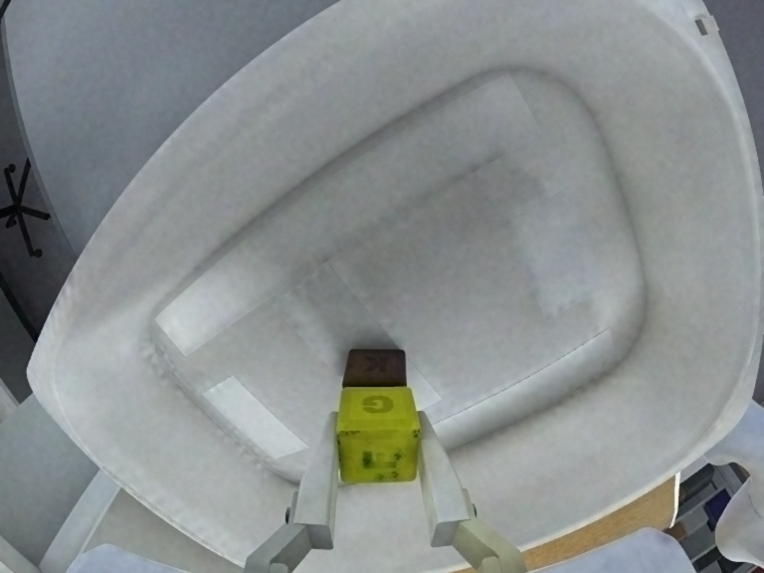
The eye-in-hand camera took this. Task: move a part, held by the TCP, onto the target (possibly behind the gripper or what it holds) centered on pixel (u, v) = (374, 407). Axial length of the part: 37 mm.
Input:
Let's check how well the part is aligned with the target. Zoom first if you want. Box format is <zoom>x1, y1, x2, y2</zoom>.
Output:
<zoom>300, 310, 470, 480</zoom>
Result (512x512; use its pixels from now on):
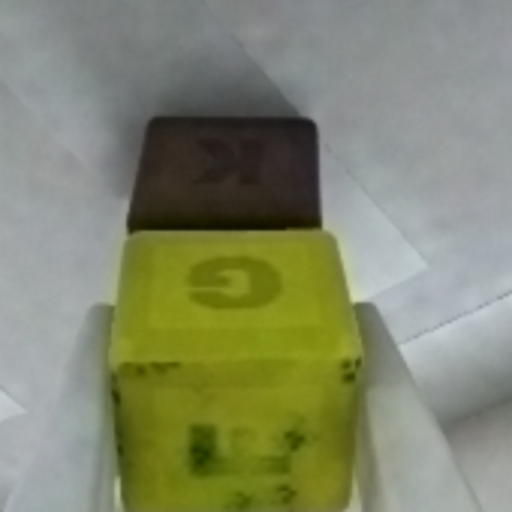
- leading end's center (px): [230, 310]
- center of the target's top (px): [224, 292]
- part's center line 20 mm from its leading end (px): [233, 379]
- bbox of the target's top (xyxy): [127, 221, 319, 353]
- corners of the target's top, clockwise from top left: [127, 221], [319, 225], [313, 353], [140, 349]
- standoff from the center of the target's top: 12.6 mm
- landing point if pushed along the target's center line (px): [233, 264]
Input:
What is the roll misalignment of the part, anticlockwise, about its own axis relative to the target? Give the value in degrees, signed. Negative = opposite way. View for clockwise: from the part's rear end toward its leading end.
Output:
-0.8
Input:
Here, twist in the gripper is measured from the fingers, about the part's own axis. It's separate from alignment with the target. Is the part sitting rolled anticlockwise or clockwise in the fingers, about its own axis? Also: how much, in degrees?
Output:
0.7 deg anticlockwise
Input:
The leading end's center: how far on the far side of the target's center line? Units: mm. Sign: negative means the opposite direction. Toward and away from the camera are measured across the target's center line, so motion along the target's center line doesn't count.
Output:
-7.8
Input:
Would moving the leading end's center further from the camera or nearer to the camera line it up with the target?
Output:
further
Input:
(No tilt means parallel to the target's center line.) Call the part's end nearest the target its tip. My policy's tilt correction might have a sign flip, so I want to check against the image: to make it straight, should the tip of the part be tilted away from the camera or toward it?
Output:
The tip should be tilted toward the camera.
